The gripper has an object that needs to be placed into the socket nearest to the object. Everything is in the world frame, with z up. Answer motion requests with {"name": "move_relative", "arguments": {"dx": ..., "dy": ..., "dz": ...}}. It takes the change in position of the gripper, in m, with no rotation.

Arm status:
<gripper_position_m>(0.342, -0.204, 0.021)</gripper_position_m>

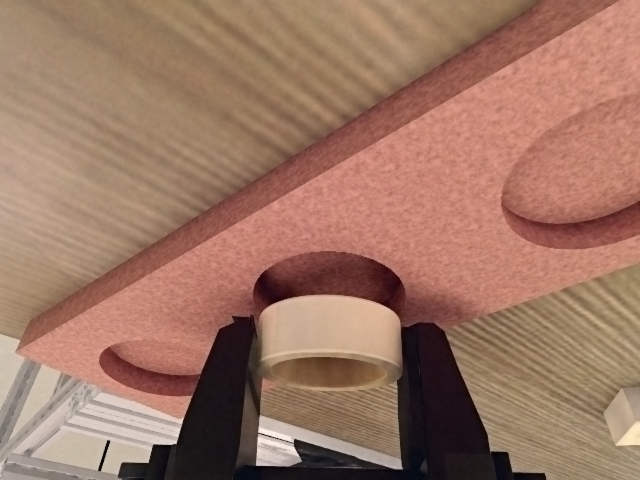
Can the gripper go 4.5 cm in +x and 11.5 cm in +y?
{"name": "move_relative", "arguments": {"dx": 0.045, "dy": 0.115, "dz": 0.000}}
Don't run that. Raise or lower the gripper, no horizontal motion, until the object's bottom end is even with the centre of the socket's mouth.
{"name": "move_relative", "arguments": {"dx": 0.000, "dy": 0.000, "dz": -0.005}}
